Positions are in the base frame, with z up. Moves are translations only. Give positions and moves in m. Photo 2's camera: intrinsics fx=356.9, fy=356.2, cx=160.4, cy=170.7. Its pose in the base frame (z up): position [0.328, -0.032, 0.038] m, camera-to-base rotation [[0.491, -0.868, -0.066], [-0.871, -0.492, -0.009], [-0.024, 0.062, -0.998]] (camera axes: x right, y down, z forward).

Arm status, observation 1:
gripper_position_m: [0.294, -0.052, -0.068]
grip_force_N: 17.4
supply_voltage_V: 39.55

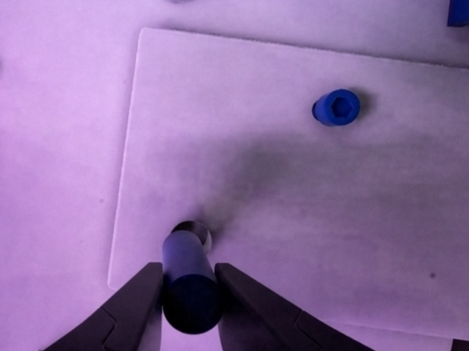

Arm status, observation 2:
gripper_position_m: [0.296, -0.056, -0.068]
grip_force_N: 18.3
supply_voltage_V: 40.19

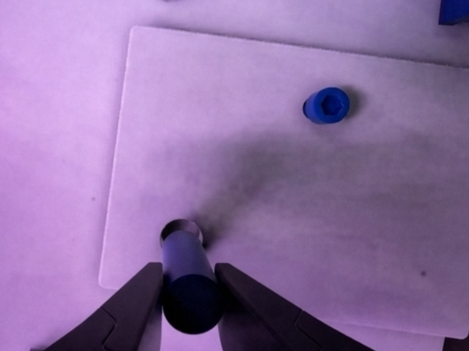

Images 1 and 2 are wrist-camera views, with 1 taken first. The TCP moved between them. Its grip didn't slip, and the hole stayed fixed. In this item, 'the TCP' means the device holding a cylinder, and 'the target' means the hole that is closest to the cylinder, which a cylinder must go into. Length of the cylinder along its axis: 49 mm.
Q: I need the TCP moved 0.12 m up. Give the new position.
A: [0.296, -0.056, 0.052]

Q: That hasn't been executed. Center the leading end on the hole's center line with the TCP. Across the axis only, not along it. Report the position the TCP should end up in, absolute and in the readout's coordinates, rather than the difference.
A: [0.299, -0.054, -0.068]

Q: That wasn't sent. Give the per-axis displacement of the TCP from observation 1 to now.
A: [0.002, -0.004, 0.000]
